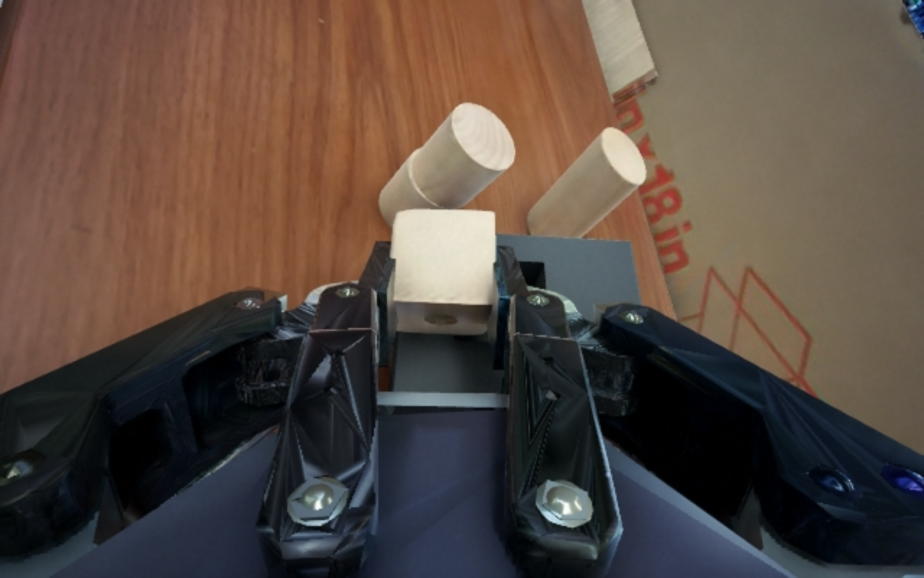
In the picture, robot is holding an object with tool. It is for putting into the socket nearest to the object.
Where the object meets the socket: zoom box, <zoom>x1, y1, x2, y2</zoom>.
<zoom>310, 100, 680, 470</zoom>
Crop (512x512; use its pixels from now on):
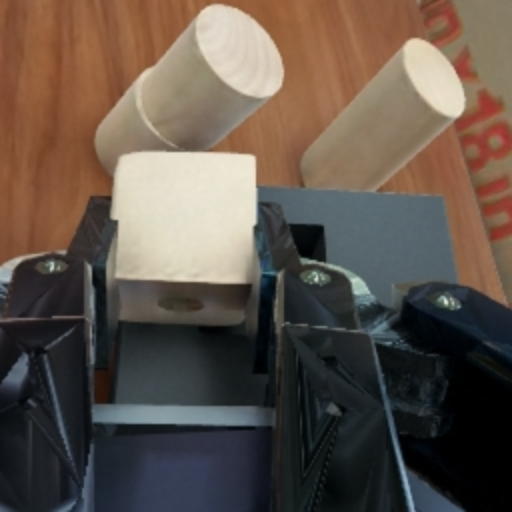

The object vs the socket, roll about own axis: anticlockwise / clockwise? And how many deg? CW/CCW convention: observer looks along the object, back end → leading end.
0 degrees

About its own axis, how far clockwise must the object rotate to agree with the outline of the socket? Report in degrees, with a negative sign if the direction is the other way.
0

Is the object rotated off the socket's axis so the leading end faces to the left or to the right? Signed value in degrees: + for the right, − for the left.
-1

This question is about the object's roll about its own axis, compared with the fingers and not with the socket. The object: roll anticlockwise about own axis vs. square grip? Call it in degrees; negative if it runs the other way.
-1

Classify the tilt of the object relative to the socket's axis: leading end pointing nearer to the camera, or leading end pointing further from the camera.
further
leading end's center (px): [181, 266]
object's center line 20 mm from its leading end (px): [183, 232]
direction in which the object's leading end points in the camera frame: [-0.06, 0.36, 0.93]
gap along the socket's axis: 2.7 mm
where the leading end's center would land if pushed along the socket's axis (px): [181, 271]
